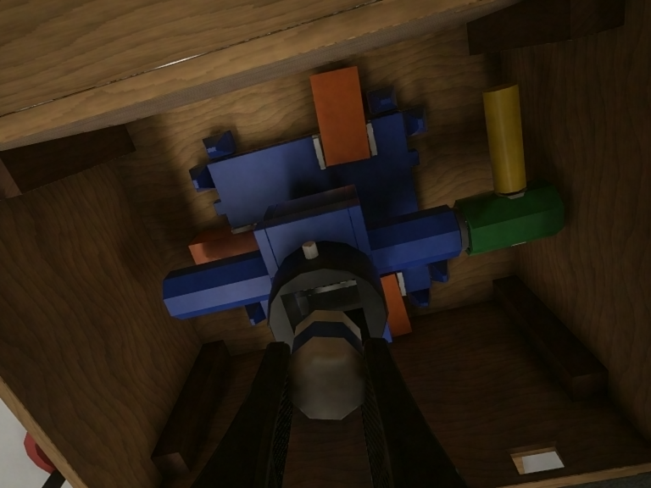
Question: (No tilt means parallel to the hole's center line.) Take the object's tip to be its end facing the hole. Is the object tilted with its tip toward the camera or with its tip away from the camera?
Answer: It's tilted 8° with its tip away from the camera.
